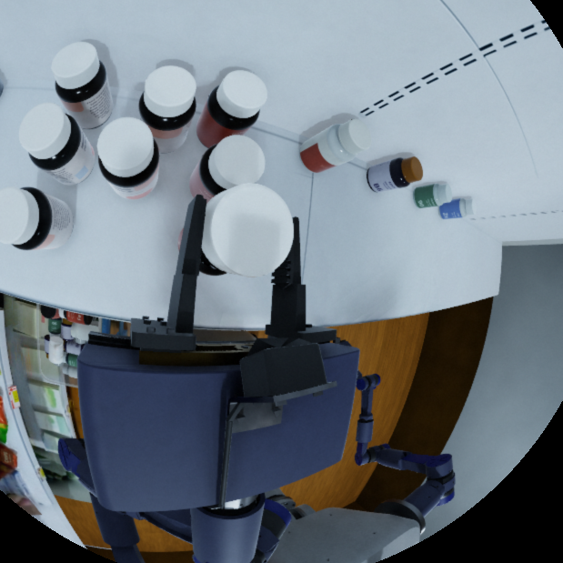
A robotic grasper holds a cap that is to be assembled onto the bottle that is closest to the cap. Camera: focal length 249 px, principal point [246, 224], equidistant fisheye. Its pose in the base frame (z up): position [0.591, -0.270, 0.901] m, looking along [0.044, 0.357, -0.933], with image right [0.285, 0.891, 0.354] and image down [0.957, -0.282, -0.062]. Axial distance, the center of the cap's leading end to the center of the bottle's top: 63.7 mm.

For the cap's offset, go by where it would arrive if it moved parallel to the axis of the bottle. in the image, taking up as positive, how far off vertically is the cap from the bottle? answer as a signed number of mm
+8.6 mm
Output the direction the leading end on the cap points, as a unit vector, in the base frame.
[-0.03, -0.08, -1.00]
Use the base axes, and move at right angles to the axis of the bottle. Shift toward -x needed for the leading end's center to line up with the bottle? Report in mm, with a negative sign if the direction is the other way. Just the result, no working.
-11.0
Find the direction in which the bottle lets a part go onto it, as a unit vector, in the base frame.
[0.00, 0.00, -1.00]
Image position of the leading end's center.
[240, 231]
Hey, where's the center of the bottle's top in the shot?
[225, 244]
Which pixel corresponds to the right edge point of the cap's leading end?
[276, 231]
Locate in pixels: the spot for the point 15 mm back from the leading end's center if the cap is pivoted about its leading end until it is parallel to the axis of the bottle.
[250, 230]
